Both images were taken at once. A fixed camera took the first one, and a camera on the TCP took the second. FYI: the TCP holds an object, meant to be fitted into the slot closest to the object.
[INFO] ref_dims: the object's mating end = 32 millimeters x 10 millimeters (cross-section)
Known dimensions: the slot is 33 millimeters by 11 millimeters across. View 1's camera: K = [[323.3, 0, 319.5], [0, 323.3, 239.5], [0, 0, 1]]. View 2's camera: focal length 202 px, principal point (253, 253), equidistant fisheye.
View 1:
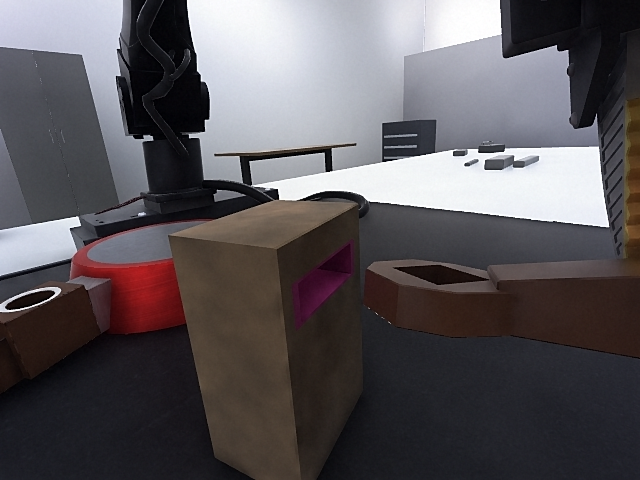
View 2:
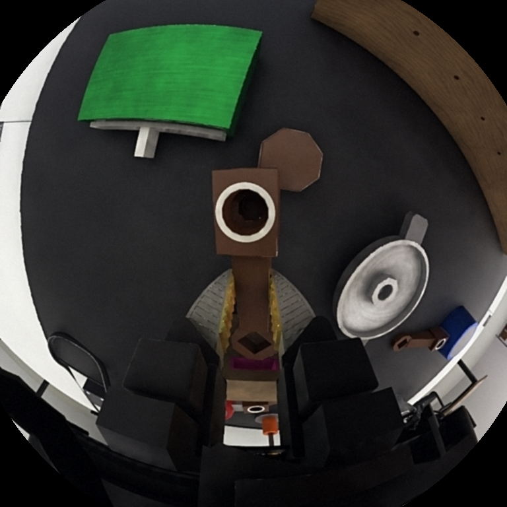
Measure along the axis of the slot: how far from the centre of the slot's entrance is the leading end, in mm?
12 mm

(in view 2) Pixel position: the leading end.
(255, 354)

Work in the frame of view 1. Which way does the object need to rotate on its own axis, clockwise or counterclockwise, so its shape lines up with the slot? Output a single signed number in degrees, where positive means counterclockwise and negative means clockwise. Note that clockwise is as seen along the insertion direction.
11

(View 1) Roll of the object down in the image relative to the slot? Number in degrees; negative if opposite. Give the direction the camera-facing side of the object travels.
-11

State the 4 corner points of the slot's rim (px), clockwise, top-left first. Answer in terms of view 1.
(297, 283), (350, 242), (351, 273), (301, 322)

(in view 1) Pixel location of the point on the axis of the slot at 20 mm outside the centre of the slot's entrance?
(396, 288)

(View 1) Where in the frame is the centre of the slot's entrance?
(329, 277)

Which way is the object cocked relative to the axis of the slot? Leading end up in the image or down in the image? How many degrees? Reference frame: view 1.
Down, 1°

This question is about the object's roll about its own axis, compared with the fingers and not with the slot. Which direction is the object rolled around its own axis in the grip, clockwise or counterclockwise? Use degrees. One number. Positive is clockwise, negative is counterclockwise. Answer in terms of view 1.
9

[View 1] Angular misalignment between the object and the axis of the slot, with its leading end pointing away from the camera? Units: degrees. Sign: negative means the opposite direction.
-7

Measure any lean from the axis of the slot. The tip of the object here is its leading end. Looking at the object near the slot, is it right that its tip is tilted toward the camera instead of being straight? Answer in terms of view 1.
Yes

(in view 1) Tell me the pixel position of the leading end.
(368, 282)

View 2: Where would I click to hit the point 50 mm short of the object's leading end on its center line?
(255, 300)

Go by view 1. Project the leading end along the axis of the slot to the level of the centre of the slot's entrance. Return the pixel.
(330, 276)

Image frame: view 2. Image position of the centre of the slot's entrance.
(254, 363)

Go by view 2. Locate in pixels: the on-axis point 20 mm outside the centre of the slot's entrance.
(257, 347)

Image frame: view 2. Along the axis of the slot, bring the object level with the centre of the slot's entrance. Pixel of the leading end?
(253, 363)

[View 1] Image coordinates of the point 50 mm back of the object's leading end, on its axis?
(587, 314)
